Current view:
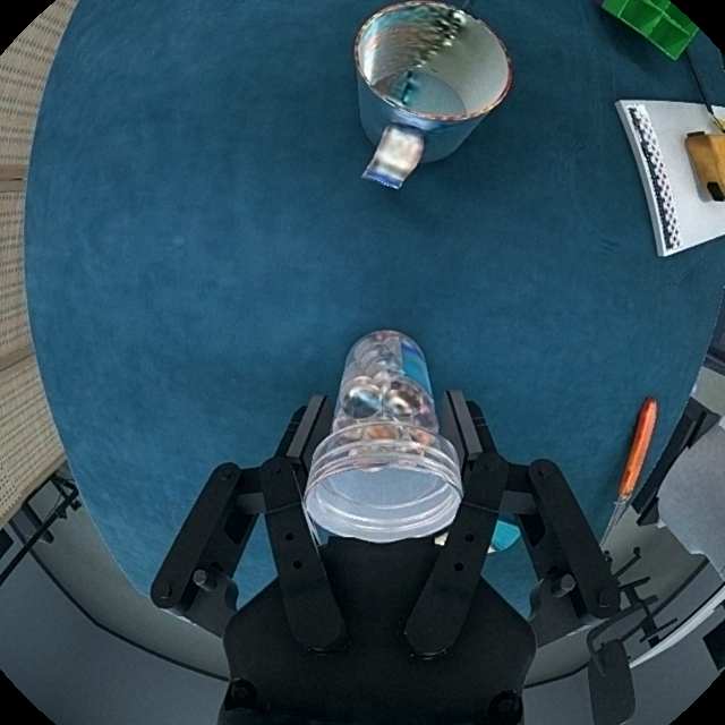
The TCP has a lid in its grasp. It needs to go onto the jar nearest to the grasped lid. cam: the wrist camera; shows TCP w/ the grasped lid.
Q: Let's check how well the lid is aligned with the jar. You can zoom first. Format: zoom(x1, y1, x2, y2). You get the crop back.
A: zoom(300, 330, 510, 540)
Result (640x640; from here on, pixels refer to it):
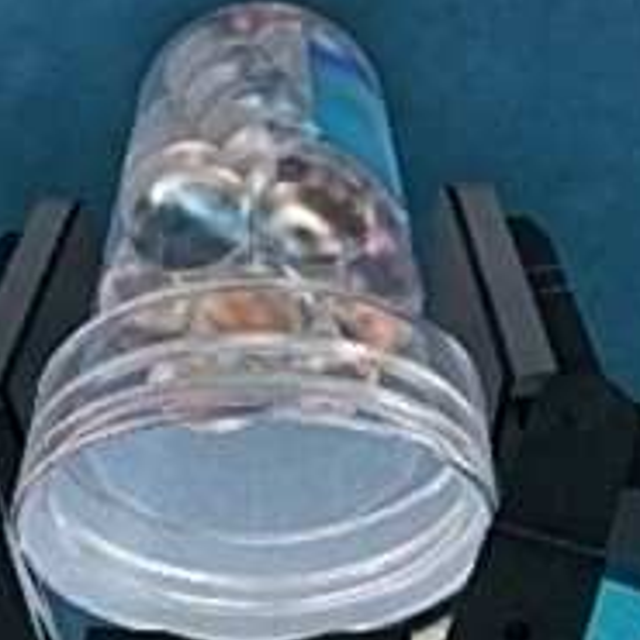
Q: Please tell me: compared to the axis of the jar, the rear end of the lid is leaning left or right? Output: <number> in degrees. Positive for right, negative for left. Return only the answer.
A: -1
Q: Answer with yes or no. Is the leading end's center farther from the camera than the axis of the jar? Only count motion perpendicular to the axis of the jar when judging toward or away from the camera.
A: No
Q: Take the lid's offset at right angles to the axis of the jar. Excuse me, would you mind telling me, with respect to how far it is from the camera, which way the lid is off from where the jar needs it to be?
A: Too near the camera
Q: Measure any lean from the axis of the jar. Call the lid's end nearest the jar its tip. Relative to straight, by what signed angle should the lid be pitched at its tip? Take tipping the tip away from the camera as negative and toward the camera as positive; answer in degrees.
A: -14°
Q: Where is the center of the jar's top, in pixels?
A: [255, 420]
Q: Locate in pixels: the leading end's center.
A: [260, 428]
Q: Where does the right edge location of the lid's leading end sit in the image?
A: [481, 421]
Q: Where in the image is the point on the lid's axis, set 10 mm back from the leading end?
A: [259, 495]
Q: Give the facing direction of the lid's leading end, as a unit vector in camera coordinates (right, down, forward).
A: [0.05, -0.58, 0.81]
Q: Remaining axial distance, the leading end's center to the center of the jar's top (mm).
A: 7.1 mm
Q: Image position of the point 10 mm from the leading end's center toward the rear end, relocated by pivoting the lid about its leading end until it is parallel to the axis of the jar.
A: [261, 483]
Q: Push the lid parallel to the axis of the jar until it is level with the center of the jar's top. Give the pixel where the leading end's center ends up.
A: [259, 393]
